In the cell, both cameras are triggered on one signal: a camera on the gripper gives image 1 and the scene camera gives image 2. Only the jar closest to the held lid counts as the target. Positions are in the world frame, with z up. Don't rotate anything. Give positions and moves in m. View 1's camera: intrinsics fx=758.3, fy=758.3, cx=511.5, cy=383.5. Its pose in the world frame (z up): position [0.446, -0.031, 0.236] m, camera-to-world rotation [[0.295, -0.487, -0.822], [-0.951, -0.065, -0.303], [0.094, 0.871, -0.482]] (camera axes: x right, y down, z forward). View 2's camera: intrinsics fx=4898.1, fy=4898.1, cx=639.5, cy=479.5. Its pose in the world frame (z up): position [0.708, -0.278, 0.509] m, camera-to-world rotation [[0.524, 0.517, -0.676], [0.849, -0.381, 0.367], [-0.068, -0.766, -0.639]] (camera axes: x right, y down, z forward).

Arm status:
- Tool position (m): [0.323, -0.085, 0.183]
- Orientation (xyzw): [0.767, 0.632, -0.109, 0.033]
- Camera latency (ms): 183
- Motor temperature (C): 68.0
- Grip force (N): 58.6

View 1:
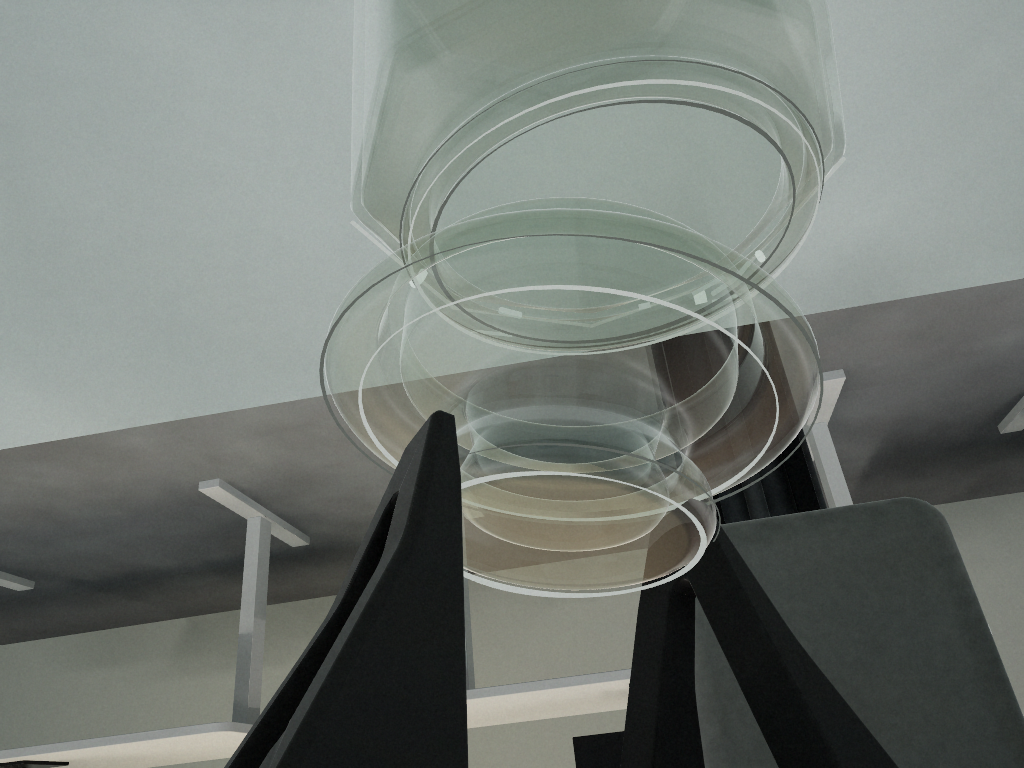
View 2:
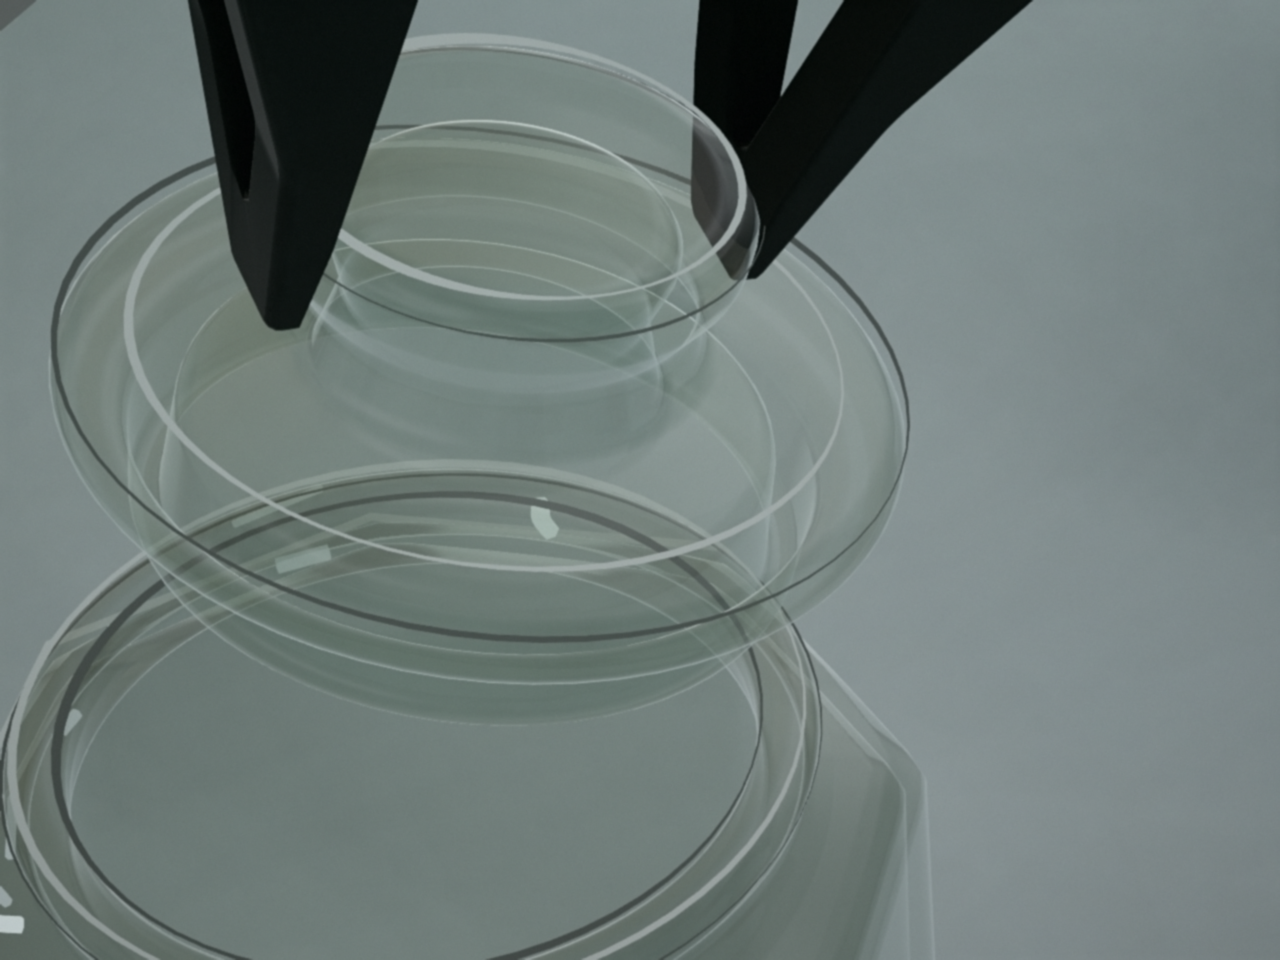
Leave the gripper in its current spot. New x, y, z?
[0.323, -0.085, 0.183]
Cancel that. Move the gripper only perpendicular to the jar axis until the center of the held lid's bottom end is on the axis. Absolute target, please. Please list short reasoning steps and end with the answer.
Now at [0.323, -0.085, 0.183]
Move by [0.004, -0.012, 0.000]
x: 0.323 + 0.004 = 0.327
y: -0.085 - 0.012 = -0.097
z: 0.183 + 0.000 = 0.183
Answer: [0.327, -0.097, 0.183]
